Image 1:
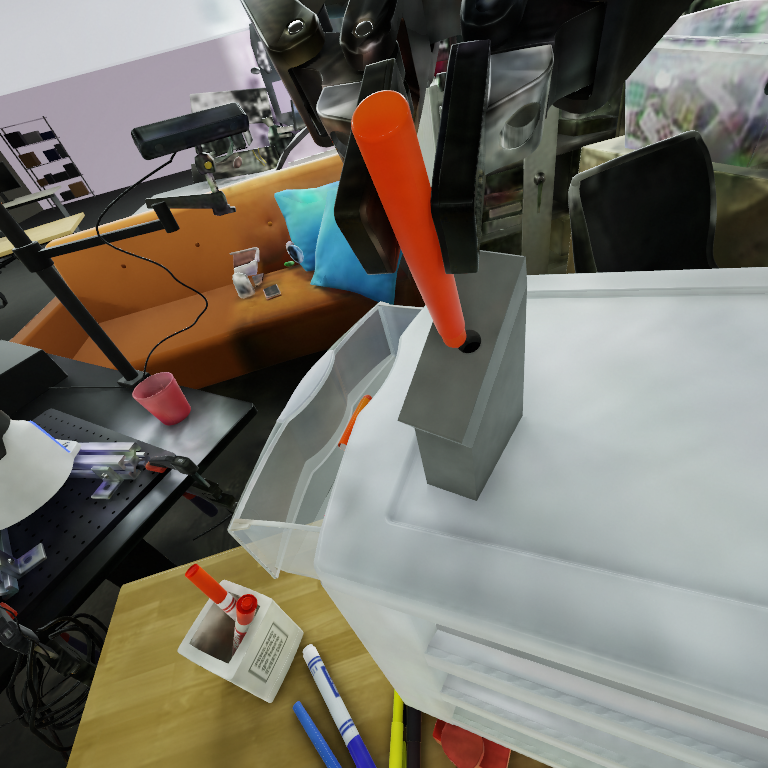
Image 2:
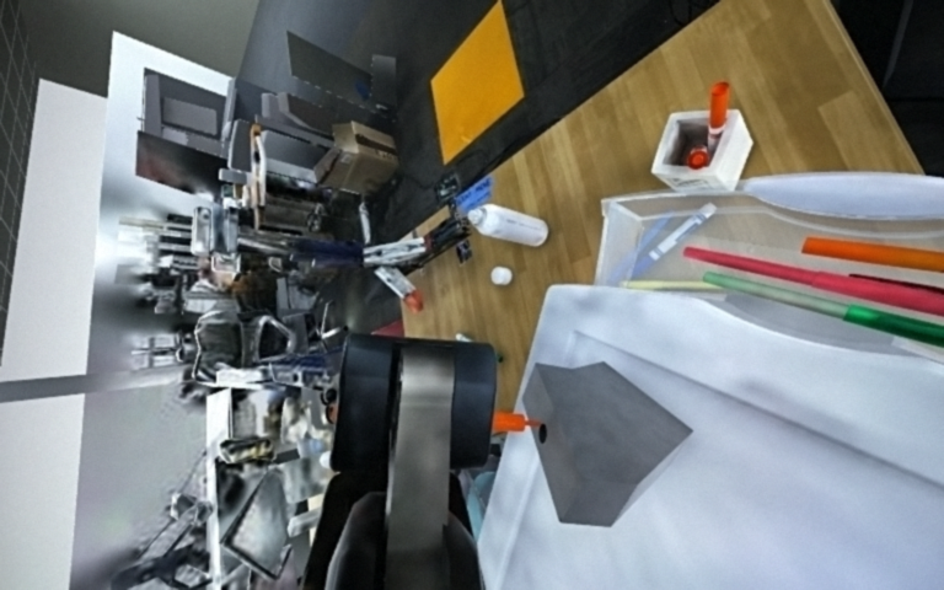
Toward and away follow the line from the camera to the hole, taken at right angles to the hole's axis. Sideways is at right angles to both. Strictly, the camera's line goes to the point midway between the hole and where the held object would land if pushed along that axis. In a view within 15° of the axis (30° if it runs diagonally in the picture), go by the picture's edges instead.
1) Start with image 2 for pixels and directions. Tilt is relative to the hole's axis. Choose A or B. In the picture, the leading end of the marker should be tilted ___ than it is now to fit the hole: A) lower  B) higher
A
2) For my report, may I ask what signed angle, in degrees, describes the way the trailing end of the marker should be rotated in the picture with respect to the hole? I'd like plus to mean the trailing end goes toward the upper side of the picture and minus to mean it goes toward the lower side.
+4.2°
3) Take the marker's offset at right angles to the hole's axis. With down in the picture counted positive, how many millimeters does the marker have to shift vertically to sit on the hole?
4.2 mm
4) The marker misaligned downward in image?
No
